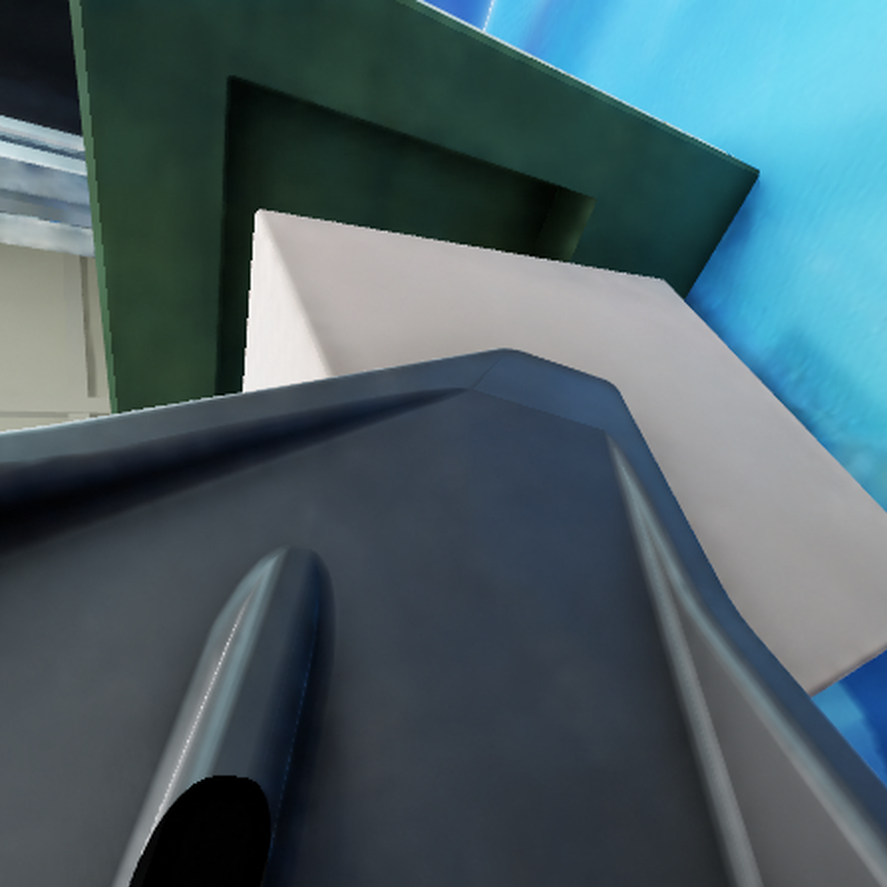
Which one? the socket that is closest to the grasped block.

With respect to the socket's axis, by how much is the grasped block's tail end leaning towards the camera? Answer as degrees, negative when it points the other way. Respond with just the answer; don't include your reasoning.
-6

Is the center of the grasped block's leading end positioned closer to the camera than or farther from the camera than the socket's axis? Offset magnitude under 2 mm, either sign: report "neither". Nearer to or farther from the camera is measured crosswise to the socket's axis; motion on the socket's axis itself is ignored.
neither

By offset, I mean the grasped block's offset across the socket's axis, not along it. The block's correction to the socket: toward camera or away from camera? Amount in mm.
Toward camera, 1.4 mm.

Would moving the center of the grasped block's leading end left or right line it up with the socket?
right

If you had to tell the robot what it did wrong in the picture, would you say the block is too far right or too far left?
I'd say it's too far left.

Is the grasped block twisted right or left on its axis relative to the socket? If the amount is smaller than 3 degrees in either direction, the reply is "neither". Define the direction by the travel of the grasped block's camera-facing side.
neither

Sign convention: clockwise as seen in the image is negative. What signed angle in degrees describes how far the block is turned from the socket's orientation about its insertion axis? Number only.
2

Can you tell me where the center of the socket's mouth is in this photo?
x=402, y=326

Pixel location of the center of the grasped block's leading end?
x=439, y=418

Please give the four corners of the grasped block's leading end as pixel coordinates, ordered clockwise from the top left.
x=254, y=205, x=664, y=278, x=516, y=505, x=229, y=547

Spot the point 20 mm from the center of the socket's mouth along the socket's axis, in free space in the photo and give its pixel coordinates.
x=444, y=390

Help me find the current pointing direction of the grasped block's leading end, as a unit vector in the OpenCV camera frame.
[-0.43, -0.78, 0.46]

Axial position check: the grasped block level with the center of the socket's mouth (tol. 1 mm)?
no

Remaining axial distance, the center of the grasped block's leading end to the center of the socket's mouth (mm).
23.1 mm

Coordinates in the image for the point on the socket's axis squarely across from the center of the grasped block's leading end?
x=452, y=402

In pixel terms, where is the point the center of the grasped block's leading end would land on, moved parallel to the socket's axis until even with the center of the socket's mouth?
x=392, y=340
